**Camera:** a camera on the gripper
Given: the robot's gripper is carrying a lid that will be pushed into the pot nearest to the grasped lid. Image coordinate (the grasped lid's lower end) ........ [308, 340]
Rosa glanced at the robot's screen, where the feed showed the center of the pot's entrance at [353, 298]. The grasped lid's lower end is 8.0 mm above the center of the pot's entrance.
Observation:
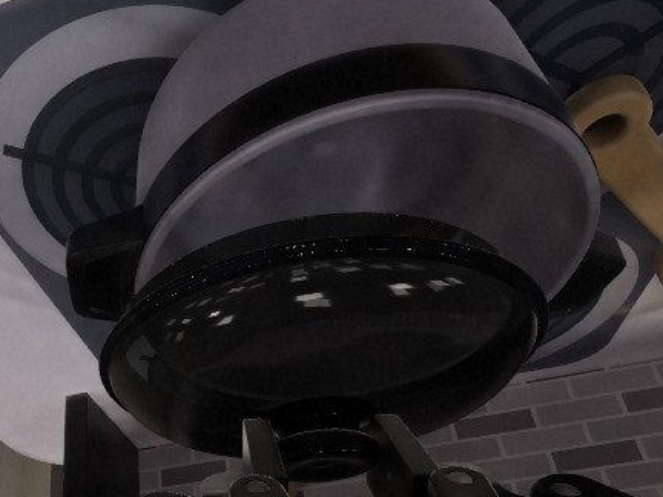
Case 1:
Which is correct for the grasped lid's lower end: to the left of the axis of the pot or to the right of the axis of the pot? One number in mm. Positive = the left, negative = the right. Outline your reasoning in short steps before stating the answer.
Leading end at [308, 340], pot at [353, 298]
Gap along the axis ≈ 8.0 mm
Pushed straight in, it lands at [304, 318]
Its miss has a component of 52.4 px to the left
Scale that way ≈ 3.54 px/mm
Offset = 52.4 / 3.54 = 14.8 mm
Answer: 14.8
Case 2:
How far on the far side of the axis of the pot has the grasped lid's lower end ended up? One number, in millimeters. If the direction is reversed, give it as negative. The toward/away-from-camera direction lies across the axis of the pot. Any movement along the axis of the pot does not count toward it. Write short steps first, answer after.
Leading end at [308, 340], pot at [353, 298]
Gap along the axis ≈ 8.0 mm
Pushed straight in, it lands at [304, 318]
Its miss has a component of 7.8 px further from the camera
Scale that way ≈ 1.99 px/mm
Offset = 7.8 / 1.99 = 3.9 mm
Answer: 3.9
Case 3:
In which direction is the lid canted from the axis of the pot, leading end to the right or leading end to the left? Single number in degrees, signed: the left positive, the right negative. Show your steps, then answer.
Leading end at [308, 340]
30 mm back along its center line: [319, 437]
If it were straight, that would be at [325, 433]
The difference has a component of 7.2 px to the left
At about 3.74 px/mm, that's 7.2 / 3.74 = 1.9 mm
Its tail end leans asin(1.9 / 30) = 4° that way, so its leading end points to the right
Answer: -4
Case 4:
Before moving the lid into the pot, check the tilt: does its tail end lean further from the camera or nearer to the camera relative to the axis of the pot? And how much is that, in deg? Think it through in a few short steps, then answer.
Leading end at [308, 340]
30 mm back along its center line: [319, 437]
If it were straight, that would be at [325, 433]
The difference has a component of 3.4 px further from the camera
At about 1.49 px/mm, that's 3.4 / 1.49 = 2.3 mm
Its tail end leans asin(2.3 / 30) = 4° that way, so its leading end points nearer to the camera
Answer: further, 4 deg
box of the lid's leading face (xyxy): [117, 212, 515, 411]
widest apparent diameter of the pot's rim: 455 px
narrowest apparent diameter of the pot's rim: 264 px
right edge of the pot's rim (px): [582, 242]
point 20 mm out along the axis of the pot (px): [367, 357]
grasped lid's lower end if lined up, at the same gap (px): [358, 321]
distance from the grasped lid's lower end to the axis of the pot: 15.3 mm
